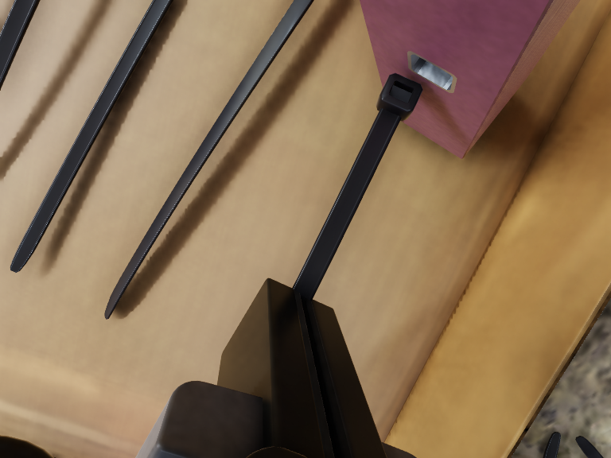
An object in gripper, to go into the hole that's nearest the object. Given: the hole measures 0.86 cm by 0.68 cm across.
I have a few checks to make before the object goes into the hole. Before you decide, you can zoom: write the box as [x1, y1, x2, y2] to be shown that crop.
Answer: [290, 30, 490, 230]
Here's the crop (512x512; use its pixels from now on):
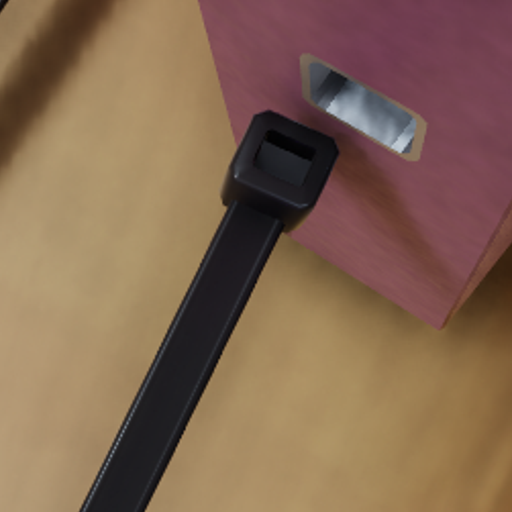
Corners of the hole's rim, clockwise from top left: (308, 56), (417, 117), (409, 158), (310, 102)
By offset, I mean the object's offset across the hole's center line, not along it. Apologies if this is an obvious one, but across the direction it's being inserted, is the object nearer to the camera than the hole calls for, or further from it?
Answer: further
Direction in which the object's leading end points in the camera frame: [0.47, -0.88, -0.07]
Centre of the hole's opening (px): (360, 109)
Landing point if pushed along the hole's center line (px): (309, 116)
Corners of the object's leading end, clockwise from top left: (262, 97), (348, 140), (330, 166), (251, 125)
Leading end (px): (297, 133)
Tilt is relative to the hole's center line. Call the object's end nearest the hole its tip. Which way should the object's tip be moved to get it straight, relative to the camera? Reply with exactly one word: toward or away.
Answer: toward
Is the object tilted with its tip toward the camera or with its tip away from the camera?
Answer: It's tilted 7° with its tip away from the camera.
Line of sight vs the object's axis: 66 deg
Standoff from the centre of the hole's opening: 1.5 mm
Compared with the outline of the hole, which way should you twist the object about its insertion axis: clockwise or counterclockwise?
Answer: Twist it counterclockwise.
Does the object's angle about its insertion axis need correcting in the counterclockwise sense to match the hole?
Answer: Yes.
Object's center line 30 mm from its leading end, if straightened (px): (76, 441)
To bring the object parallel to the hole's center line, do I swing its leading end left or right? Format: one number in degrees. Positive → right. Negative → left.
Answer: +7
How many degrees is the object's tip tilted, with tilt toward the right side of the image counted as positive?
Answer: -7°
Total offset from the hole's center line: 7.7 mm
